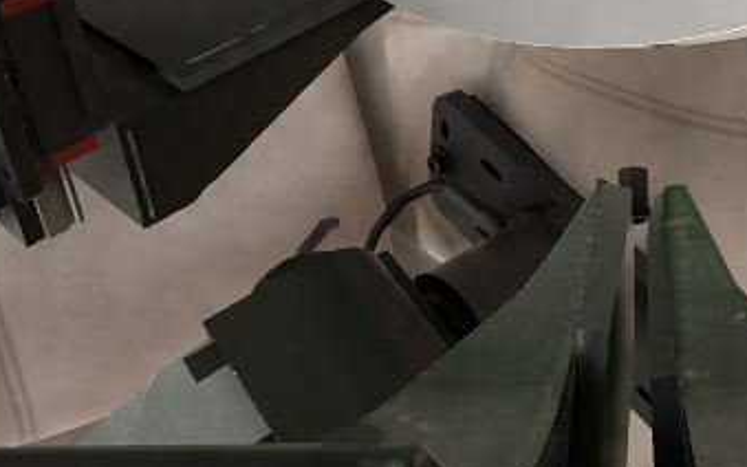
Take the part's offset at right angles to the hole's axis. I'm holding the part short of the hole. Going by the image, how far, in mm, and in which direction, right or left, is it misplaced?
4.9 mm, left

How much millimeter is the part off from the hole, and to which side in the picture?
4.9 mm to the left

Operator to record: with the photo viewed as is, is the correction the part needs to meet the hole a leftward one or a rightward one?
Rightward

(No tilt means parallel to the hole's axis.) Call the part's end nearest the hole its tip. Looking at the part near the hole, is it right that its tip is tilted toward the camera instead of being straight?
No

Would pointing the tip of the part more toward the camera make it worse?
No

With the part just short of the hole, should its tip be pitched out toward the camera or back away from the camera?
Out toward the camera
